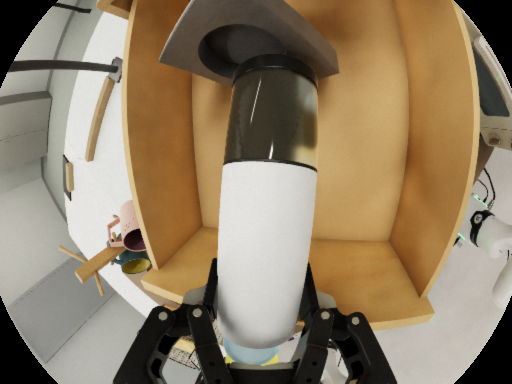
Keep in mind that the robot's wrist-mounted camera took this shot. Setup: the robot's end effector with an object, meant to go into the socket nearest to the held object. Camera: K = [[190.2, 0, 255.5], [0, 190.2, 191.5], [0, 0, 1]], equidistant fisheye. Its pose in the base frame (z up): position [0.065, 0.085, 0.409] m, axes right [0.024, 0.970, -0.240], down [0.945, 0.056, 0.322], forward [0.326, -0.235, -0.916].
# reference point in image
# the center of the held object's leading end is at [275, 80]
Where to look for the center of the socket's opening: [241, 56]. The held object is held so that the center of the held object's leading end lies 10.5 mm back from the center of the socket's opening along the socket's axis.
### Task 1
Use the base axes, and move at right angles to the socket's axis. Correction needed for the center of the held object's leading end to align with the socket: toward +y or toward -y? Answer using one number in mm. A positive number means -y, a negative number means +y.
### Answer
21
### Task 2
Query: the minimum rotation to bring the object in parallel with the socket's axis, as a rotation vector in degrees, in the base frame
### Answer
[0, 0, 0]
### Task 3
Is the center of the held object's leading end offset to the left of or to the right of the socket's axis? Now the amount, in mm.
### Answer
Right, 26 mm
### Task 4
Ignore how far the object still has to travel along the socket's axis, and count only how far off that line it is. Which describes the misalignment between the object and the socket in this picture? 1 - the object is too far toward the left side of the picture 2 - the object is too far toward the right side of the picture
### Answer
2
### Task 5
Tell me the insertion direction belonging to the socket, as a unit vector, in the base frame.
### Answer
[-0.93, 0.02, -0.38]
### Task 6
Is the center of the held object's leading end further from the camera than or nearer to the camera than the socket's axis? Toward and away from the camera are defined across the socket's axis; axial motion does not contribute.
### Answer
Further
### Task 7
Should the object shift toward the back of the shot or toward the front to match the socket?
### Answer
Toward the front
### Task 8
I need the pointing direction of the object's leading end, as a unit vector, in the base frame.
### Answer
[-0.93, 0.01, -0.37]
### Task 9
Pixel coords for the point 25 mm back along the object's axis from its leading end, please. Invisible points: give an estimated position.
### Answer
[273, 109]
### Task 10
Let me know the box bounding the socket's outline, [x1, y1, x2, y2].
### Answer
[198, 24, 286, 80]
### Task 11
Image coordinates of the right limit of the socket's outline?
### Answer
[285, 61]
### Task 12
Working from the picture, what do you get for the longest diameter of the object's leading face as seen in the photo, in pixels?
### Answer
84 px
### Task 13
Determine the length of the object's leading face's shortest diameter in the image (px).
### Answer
47 px
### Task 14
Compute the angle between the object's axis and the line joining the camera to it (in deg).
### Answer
54°
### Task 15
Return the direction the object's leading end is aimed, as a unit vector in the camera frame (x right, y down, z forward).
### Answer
[0.08, -1.00, 0.03]
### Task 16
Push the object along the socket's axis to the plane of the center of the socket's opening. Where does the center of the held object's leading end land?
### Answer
[276, 70]
